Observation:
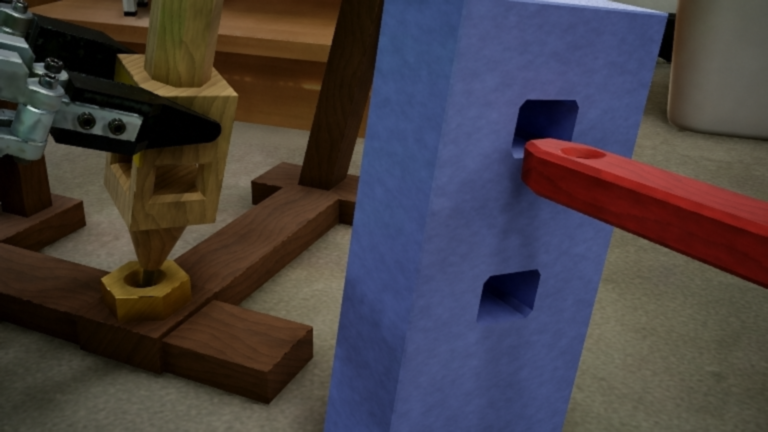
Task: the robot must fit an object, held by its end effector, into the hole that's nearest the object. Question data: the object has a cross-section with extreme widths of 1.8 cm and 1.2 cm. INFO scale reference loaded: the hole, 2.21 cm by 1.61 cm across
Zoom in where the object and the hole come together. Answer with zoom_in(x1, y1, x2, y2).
zoom_in(350, 0, 720, 370)
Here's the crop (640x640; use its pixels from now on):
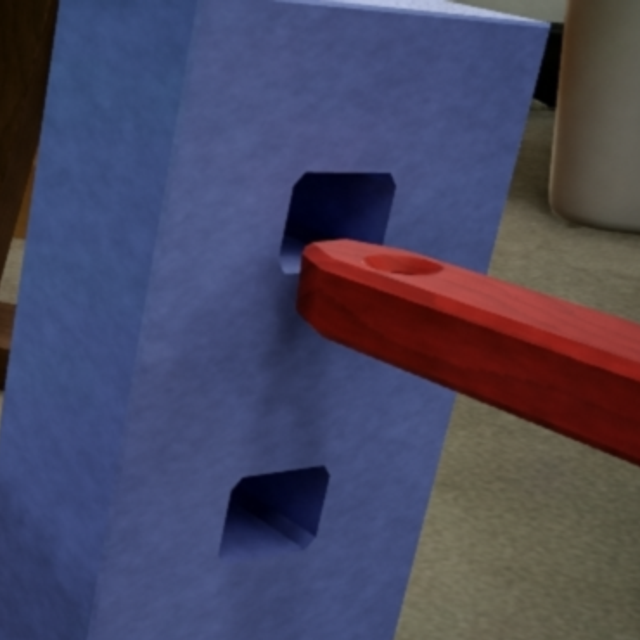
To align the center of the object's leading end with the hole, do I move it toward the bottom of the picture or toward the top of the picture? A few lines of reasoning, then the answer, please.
Leading end at (317, 276), hole at (338, 222)
Gap along the axis ≈ 3.3 mm
Pushed straight in, it lands at (303, 270)
Its miss has a component of 57.0 px toward the bottom of the picture
Scale that way ≈ 6.47 px/mm
Offset = 57.0 / 6.47 = 8.8 mm
So: Up
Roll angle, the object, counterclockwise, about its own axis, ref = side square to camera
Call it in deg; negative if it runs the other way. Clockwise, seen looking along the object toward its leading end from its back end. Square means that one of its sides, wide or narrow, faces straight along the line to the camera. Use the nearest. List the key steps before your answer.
Across its leading end, its midline runs from (313, 313) to (322, 239)
Square to the camera, that would run from (304, 312) to (331, 240)
So it's rolled about 19° counterclockwise
So: 19
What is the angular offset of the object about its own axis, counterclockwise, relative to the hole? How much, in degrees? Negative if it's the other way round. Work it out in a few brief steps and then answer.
Across its leading end, its midline runs from (313, 313) to (322, 239)
Matched to the hole, that would run from (311, 313) to (324, 239)
So it's rolled about 3° counterclockwise
So: 3
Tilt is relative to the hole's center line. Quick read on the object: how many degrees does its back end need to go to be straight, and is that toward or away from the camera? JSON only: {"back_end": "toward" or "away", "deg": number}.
{"back_end": "away", "deg": 2}
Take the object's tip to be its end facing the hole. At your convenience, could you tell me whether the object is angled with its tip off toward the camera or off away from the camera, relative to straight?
Away
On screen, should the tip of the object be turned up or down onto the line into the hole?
up
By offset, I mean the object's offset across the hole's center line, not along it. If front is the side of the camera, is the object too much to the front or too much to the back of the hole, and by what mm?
Too much to the front, 2.7 mm.
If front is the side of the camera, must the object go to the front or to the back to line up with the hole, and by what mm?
To the back, 2.7 mm.
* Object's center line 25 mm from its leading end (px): (437, 319)
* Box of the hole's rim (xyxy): [275, 171, 399, 274]
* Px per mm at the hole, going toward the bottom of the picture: 6.5
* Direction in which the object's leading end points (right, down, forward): [-0.53, -0.30, 0.79]
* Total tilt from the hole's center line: 4°
